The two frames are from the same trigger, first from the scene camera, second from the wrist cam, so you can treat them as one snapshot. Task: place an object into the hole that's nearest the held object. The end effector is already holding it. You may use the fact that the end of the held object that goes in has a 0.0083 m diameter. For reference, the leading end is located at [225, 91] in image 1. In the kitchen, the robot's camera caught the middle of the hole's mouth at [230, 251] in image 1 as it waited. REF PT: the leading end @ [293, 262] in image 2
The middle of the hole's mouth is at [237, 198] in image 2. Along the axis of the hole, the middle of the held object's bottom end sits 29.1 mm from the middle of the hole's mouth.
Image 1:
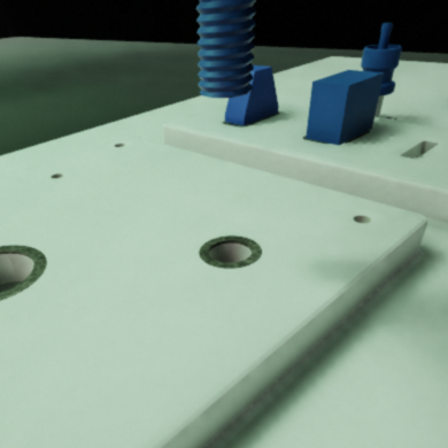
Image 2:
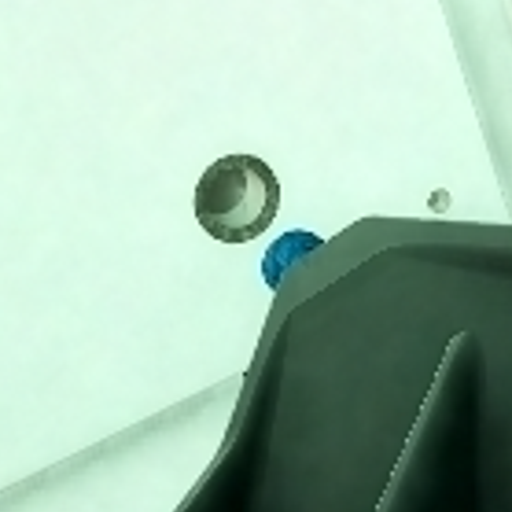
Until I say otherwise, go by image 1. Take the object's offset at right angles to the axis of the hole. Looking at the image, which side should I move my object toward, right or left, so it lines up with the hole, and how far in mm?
Right, 1 mm
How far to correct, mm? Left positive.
-1 mm
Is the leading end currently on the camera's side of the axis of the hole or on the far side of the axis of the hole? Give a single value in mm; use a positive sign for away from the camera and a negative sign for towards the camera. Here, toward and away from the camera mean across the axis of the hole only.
-2
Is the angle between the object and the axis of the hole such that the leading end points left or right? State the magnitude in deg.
left, 0.2°
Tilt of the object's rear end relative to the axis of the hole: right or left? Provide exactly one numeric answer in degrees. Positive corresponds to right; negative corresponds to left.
0.2
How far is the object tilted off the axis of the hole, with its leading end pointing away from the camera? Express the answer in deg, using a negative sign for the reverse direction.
1.2
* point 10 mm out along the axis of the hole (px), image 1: [230, 204]
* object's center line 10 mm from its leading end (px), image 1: [225, 7]
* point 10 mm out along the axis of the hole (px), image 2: [259, 213]
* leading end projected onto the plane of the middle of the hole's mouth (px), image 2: [224, 210]
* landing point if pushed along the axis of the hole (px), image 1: [225, 257]
